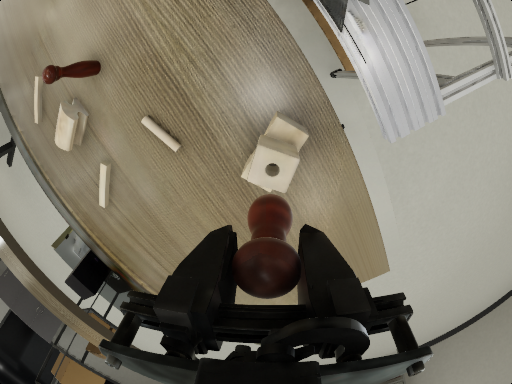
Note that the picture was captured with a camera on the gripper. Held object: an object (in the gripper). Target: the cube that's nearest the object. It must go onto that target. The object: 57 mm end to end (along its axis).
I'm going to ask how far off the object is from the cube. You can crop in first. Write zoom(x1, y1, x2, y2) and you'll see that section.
zoom(140, 70, 410, 340)
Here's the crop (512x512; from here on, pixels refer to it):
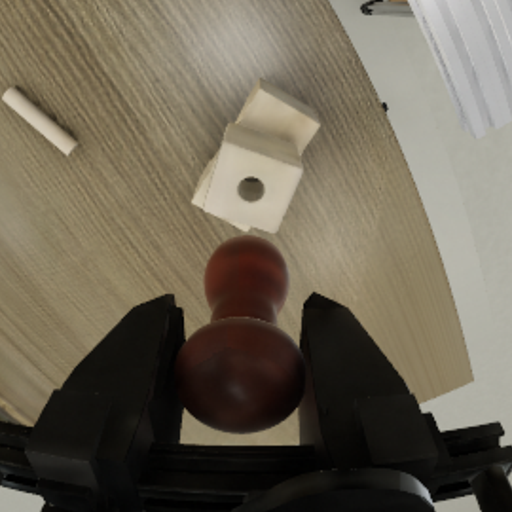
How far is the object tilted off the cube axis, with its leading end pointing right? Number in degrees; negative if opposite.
0
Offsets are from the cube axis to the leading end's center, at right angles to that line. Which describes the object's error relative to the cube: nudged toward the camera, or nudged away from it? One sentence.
It's nudged away from the camera.
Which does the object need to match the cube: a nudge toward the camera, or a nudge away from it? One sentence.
It needs a nudge toward the camera.
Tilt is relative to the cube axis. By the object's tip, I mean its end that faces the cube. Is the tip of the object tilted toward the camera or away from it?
away
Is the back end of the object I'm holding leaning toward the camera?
Yes.
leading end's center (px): (247, 269)
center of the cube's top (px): (251, 190)
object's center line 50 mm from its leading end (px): (239, 387)
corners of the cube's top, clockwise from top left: (223, 141), (305, 169), (276, 236), (199, 211)
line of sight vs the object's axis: 29 degrees
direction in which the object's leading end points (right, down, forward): [0.09, -0.40, 0.91]
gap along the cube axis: 34 mm
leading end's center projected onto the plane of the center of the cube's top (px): (250, 217)
